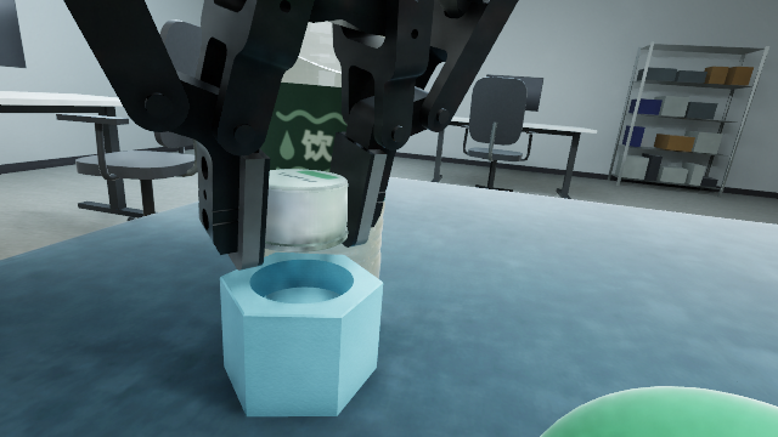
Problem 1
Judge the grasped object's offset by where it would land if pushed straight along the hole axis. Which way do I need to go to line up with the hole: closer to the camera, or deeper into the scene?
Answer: Closer to the camera.
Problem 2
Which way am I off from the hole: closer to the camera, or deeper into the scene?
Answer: Deeper into the scene.
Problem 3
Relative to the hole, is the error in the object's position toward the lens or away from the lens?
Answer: Away from the lens
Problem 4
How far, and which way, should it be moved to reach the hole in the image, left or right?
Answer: 1.8 mm right
